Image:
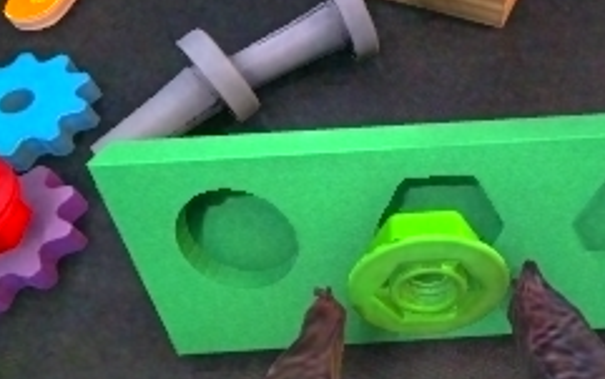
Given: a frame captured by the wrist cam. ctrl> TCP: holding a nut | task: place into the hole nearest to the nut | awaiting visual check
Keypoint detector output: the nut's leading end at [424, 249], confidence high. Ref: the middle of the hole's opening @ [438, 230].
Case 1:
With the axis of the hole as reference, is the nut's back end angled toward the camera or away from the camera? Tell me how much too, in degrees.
14° away

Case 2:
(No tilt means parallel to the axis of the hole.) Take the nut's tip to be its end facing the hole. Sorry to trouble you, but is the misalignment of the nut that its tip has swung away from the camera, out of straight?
No
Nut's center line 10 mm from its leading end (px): [427, 284]
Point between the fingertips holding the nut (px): [426, 279]
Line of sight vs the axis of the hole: 33°
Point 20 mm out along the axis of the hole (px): [447, 281]
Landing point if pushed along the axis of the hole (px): [422, 232]
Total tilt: 14°
